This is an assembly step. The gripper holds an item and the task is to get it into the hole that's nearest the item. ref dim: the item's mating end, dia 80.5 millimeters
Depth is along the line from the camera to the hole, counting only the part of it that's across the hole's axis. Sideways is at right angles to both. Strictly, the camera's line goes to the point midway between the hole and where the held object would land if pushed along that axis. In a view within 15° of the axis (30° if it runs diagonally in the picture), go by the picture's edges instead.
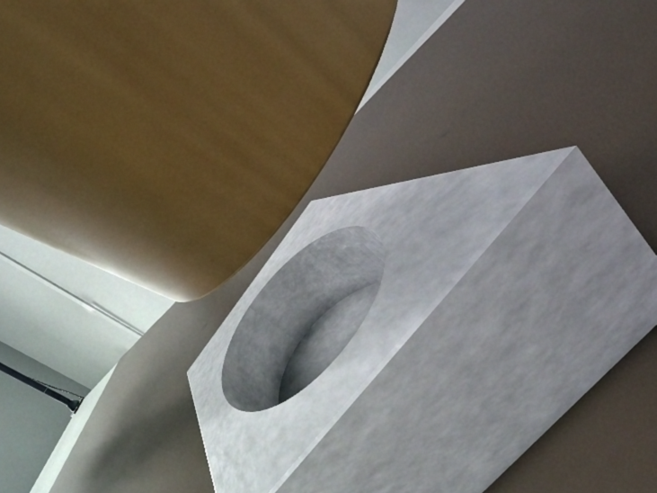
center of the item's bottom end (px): (240, 155)
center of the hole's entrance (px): (286, 316)
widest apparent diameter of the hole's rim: 225 px
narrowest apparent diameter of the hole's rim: 101 px
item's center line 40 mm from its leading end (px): (82, 41)
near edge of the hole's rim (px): (327, 368)
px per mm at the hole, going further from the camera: 1.1
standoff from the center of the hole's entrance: 53.7 mm
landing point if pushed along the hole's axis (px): (381, 278)
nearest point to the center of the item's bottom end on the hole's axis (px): (177, 236)
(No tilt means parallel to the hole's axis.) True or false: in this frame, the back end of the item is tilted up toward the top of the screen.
False
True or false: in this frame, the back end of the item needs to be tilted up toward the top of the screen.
True
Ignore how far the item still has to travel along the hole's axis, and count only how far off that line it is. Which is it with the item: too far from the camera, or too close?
Too close to the camera, 31.9 mm.
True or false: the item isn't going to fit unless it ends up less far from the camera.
False
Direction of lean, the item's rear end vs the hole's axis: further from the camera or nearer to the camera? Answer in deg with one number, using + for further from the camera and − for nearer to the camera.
-12
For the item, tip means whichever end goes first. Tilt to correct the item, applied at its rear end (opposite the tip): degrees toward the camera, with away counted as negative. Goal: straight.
-12°
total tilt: 14 degrees
